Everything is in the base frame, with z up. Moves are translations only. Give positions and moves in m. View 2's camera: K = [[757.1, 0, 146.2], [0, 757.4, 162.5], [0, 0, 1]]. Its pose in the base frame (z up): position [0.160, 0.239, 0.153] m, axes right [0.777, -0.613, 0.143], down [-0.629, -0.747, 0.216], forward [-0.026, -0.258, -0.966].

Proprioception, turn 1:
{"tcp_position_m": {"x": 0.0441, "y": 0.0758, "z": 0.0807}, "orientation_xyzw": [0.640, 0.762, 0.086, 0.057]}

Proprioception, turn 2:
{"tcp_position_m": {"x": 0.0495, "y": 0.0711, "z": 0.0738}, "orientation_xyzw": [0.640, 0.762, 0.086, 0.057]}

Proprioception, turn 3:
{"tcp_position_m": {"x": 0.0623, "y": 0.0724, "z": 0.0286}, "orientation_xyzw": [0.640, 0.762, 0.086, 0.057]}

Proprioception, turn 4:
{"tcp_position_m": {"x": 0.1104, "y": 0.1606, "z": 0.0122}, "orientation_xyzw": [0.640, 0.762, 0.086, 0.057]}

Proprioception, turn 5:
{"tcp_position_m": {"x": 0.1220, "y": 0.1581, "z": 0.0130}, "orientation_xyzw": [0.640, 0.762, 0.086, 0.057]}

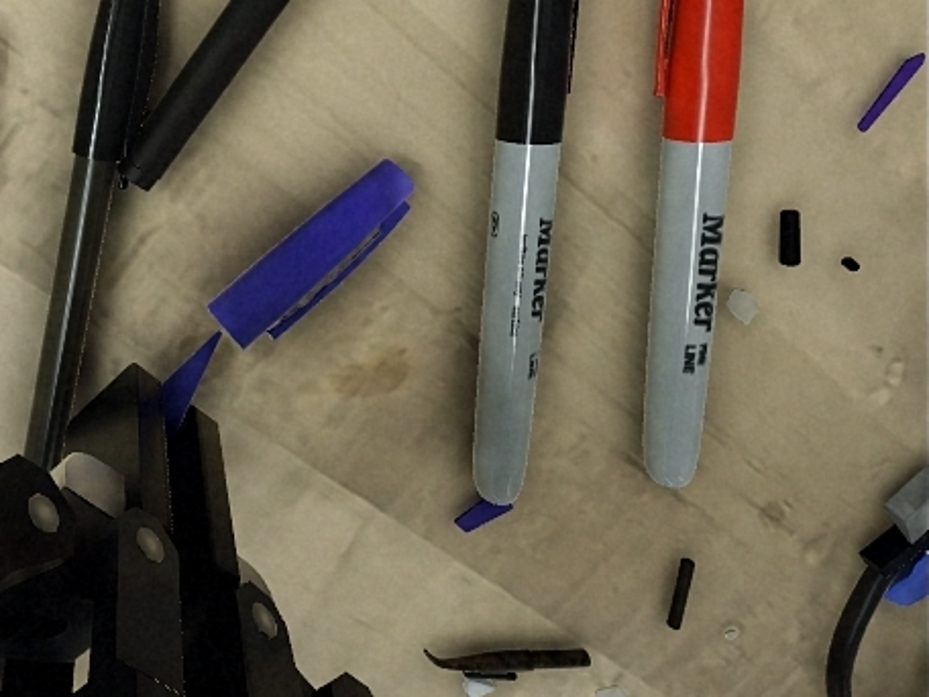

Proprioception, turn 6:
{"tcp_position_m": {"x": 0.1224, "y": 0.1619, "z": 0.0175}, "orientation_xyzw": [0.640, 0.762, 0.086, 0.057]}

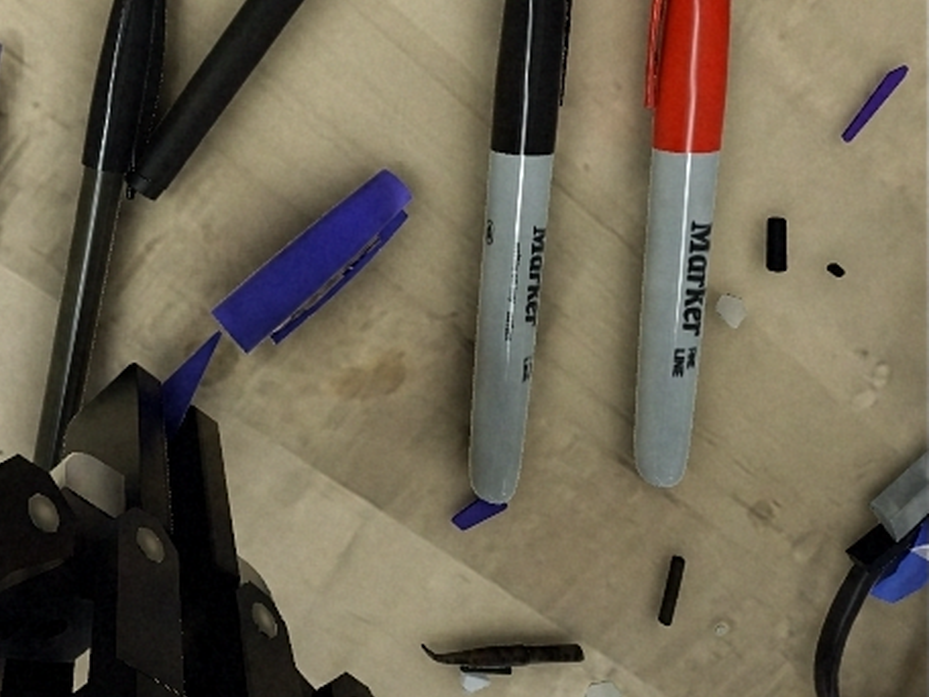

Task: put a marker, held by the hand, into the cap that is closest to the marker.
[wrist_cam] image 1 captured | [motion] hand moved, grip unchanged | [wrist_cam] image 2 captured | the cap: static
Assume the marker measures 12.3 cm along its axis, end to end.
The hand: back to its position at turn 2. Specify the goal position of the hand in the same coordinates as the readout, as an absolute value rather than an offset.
{"x": 0.0495, "y": 0.0711, "z": 0.0738}

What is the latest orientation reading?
[0.640, 0.762, 0.086, 0.057]
